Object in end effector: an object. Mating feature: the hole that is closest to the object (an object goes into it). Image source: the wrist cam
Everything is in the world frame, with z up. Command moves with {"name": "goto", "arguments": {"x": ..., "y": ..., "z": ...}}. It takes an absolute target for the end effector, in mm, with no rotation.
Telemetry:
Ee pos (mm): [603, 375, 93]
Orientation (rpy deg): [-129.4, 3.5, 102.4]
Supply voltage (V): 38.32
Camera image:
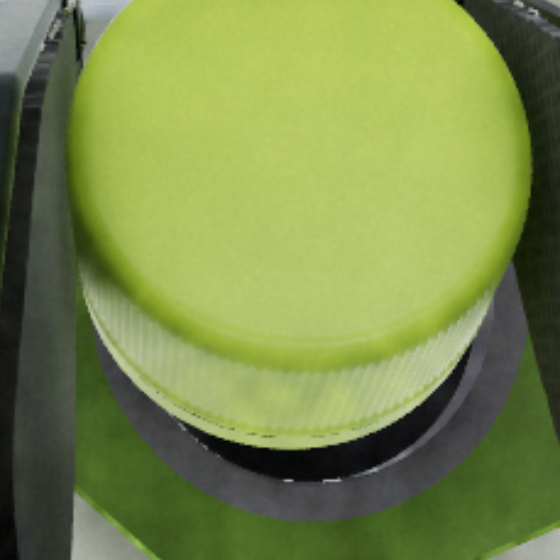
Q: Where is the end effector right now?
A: [603, 375, 93]
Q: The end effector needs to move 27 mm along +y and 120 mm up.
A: {"name": "goto", "arguments": {"x": 603, "y": 402, "z": 213}}
